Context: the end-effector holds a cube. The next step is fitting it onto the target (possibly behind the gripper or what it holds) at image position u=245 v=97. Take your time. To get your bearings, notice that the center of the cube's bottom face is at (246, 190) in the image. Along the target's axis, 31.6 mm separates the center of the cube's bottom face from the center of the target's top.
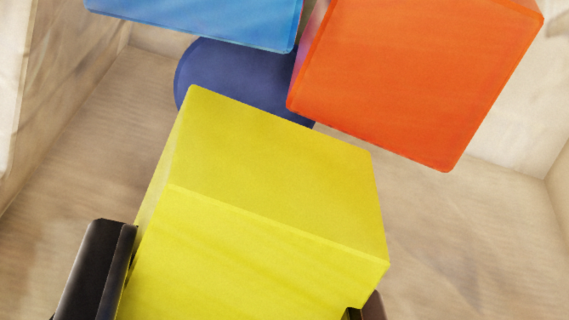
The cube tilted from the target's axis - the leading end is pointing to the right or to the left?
left
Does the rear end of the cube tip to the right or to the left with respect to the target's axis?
right
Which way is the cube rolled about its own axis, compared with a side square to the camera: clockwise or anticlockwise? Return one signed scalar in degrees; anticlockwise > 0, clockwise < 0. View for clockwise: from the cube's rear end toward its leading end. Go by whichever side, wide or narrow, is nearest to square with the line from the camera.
-18
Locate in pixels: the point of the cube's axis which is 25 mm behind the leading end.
(237, 297)
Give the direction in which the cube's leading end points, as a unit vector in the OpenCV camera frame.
[0.05, -0.55, 0.83]
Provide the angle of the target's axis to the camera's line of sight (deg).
27 degrees
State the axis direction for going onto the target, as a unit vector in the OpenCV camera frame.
[0.14, -0.53, 0.84]
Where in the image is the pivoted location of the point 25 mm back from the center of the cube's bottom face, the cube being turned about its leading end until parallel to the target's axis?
(219, 292)
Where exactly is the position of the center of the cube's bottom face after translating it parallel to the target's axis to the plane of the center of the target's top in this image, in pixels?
(270, 102)
